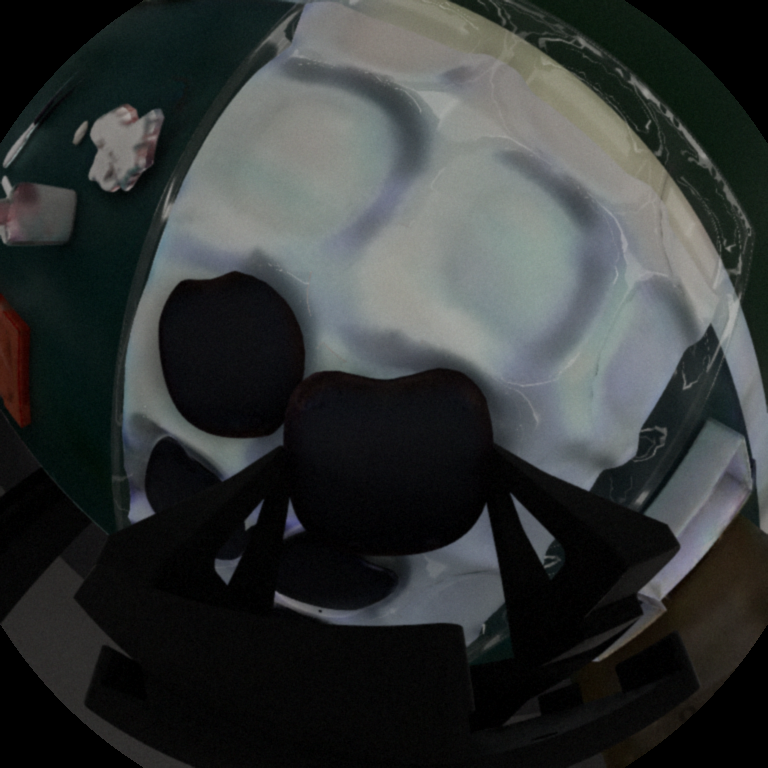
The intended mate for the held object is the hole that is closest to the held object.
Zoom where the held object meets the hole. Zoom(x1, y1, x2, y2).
zoom(150, 230, 550, 630)
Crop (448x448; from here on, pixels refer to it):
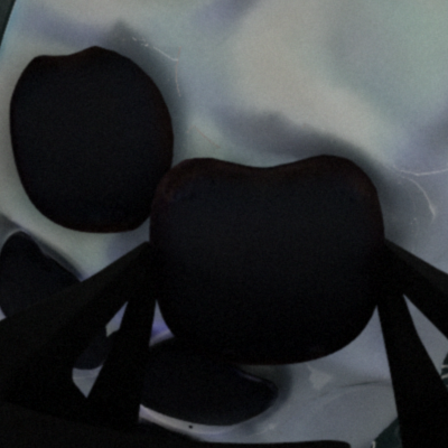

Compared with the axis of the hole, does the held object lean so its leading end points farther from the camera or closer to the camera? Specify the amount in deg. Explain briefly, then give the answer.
If it were straight, the held object would be seen about 32° from end-on
It's seen about 23° from end-on
Its back end leans 32 - 23 = 9° closer to the camera, so its leading end points farther from the camera
Answer: 9 degrees farther

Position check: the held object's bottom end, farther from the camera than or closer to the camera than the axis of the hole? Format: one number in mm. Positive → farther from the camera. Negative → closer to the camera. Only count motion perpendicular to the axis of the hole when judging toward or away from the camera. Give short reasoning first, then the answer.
Leading end at [265, 265], hole at [303, 262]
Gap along the axis ≈ 21.1 mm
Pushed straight in, it lands at [264, 236]
Its miss has a component of 30.8 px closer to the camera
Scale that way ≈ 2.22 px/mm
Offset = 30.8 / 2.22 = 13.9 mm
Answer: -13.9

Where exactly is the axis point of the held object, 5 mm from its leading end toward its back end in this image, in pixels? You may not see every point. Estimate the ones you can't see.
[264, 271]

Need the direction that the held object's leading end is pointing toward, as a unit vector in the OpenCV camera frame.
[0.02, -0.14, 0.99]
